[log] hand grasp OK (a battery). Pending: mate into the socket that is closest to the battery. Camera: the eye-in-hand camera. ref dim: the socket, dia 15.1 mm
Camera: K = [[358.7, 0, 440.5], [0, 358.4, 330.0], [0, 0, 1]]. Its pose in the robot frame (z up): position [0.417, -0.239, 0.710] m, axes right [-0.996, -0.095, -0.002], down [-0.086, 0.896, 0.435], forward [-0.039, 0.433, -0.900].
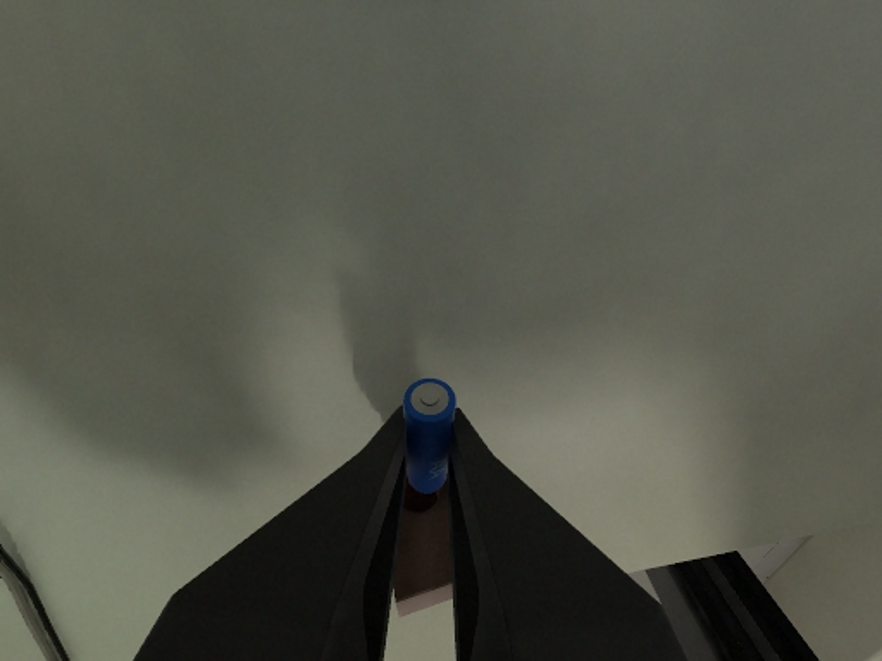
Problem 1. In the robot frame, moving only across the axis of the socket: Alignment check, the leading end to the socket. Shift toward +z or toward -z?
+z
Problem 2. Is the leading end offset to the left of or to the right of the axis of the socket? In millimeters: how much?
3.0 mm right
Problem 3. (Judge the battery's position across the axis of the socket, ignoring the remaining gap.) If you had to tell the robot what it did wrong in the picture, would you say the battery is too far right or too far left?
I'd say it's too far right.
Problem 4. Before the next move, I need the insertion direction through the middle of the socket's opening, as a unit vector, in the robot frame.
[-0.04, 0.94, -0.33]
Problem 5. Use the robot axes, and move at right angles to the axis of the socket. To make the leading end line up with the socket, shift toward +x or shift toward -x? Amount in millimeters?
2.8 mm +x
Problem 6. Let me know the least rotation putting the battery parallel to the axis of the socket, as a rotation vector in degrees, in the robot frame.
[0, 0, 0]
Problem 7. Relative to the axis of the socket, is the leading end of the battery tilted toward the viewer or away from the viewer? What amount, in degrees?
0°
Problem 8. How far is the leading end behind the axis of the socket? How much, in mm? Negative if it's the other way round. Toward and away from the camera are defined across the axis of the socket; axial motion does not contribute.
5.0
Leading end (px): x=427, y=474
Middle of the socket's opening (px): x=418, y=489
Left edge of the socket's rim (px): x=396, y=489
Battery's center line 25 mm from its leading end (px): x=428, y=441
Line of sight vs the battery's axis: 22°
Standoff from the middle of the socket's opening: 1.6 mm
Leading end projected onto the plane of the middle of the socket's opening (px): x=426, y=476
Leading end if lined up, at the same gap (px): x=418, y=488
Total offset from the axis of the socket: 5.8 mm
